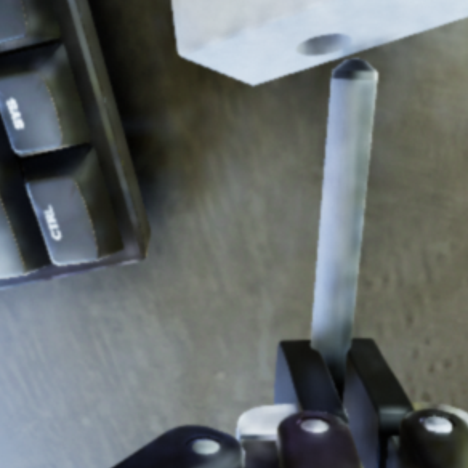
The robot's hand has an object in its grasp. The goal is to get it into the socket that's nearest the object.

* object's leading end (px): (356, 57)
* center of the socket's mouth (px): (323, 45)
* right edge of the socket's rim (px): (352, 39)
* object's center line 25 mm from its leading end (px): (344, 191)
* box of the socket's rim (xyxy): [296, 33, 352, 55]
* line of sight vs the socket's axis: 71°
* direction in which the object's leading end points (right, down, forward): [0.03, -0.94, -0.34]
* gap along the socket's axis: 1.4 mm
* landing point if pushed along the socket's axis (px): (355, 50)

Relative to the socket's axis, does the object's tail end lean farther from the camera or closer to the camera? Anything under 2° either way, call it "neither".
farther

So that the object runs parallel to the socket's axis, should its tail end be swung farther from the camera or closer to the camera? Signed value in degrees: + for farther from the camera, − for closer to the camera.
-19

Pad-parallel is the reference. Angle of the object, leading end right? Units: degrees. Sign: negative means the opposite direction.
0

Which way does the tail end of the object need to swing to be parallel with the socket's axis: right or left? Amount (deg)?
12° right

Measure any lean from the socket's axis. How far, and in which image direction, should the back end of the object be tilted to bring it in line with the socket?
12° to the right

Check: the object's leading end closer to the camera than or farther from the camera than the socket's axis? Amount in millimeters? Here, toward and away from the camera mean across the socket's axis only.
5.9 mm farther

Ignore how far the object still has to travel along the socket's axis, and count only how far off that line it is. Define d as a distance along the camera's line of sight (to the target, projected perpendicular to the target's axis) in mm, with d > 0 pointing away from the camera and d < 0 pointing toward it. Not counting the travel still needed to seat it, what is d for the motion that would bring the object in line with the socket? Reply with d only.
-5.9

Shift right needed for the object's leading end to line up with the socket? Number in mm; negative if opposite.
-5.4

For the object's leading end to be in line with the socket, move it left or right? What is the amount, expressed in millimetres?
5.4 mm left
